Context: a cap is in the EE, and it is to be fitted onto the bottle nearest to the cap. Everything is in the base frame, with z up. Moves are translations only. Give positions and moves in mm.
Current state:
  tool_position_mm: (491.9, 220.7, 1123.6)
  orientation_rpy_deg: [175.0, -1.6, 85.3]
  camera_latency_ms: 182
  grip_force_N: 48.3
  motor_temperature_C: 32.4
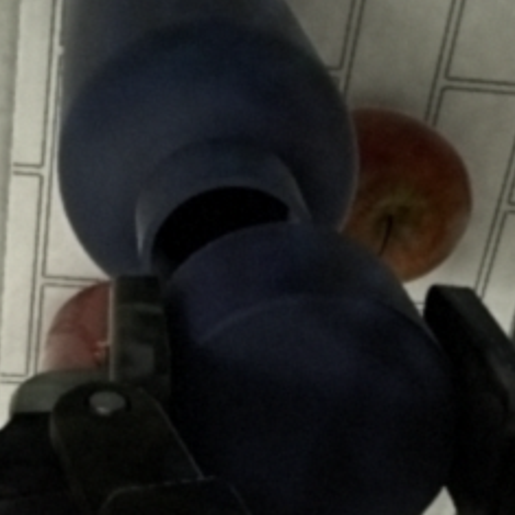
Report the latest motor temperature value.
32.4 C
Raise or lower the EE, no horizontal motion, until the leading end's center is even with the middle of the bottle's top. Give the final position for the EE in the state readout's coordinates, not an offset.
(491.9, 220.7, 1070.0)
